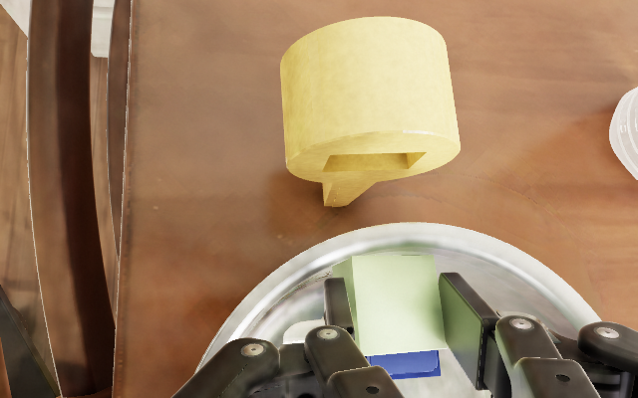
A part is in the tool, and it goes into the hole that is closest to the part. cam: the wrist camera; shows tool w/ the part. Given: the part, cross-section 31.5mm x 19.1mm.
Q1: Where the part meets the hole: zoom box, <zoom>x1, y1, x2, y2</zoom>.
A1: <zoom>190, 90, 490, 390</zoom>
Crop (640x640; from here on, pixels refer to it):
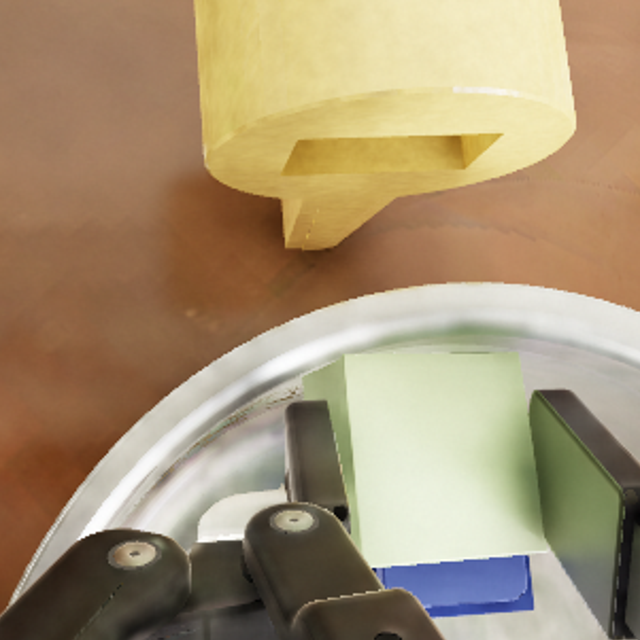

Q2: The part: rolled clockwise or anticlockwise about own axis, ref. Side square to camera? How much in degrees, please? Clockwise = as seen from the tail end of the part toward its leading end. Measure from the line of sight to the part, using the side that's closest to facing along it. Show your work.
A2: Across its leading end, its midline runs from x=320, y=364 to x=490, y=361
Square to the camera, that would run from x=315, y=371 to x=503, y=354
So it's rolled about 27° clockwise
Answer: clockwise, 27°

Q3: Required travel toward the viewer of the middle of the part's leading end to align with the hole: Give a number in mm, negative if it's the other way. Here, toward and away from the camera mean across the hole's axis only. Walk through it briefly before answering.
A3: Leading end at x=408, y=363, hole at x=387, y=155
Gap along the axis ≈ 32.8 mm
Pushed straight in, it lands at x=389, y=175
Its miss has a component of 19.9 px away from the viewer
Scale that way ≈ 1.57 px/mm
Offset = 19.9 / 1.57 = 12.7 mm
Answer: 12.7

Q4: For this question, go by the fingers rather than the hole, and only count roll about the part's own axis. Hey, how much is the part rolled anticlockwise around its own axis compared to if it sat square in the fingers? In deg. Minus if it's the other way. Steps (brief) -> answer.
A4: Across its leading end, its midline runs from x=320, y=364 to x=490, y=361
Square in the fingers, that would run from x=314, y=369 to x=500, y=357
So it's rolled about 16° clockwise
Answer: -16

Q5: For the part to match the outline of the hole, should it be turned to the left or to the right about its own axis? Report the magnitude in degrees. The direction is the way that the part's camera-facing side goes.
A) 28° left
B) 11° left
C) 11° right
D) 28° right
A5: B

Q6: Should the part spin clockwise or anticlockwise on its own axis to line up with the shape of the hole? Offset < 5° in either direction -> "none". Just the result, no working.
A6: anticlockwise

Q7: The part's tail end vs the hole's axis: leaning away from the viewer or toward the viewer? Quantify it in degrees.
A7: toward, 4°

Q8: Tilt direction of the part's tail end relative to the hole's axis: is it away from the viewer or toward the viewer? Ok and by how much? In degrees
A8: toward, 4°

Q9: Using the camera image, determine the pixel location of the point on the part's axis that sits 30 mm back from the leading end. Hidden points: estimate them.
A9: x=428, y=549

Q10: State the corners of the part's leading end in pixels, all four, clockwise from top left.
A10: x=300, y=374, x=342, y=353, x=520, y=351, x=463, y=371

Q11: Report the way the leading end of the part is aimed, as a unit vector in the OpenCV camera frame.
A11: [-0.07, -0.96, 0.29]

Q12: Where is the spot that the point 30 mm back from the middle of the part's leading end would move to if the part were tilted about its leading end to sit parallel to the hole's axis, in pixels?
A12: x=427, y=548
